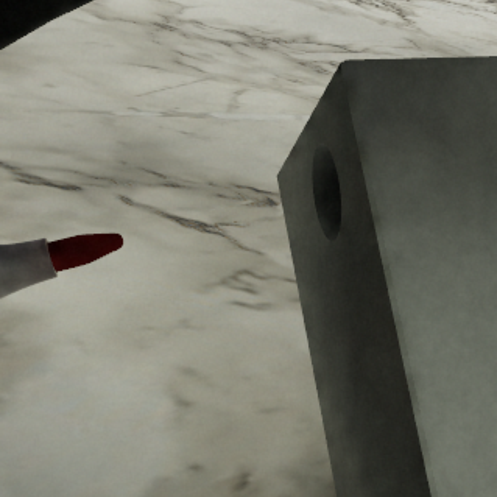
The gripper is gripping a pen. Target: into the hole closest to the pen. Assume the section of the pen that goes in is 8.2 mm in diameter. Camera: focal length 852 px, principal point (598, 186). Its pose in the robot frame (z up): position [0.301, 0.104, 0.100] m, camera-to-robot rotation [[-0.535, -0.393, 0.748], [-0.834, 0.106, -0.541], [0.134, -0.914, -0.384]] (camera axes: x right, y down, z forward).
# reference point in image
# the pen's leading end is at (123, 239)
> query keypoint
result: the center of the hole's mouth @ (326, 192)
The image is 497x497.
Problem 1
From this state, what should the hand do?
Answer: Swing the pen's rear end 8.4° toward the top of the picture and 5.4° to the near side, pivoting on its leading end. Shift the pen 0.0028 m toward the top of the picture. Then push it straight in.
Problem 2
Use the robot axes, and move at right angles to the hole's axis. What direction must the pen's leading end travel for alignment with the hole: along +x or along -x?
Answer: +x
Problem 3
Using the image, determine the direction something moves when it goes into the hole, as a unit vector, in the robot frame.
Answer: [0.00, -1.00, 0.00]
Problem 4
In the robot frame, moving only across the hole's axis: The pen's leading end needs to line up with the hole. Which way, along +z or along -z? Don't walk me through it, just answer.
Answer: +z
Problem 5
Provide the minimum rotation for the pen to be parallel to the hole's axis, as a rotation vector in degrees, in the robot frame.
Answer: [10, 0, 1]
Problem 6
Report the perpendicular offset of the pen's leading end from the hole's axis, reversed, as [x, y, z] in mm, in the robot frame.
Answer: [1.0, 0.0, 2.6]
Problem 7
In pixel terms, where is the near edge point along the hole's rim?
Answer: (340, 190)
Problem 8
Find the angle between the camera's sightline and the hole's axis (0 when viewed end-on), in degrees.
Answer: 74.9
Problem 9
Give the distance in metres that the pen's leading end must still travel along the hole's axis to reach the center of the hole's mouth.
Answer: 0.0229 m
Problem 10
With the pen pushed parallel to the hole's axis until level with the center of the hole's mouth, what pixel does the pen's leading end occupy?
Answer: (328, 214)
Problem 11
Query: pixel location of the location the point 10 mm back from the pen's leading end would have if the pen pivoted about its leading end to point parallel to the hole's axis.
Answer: (15, 252)
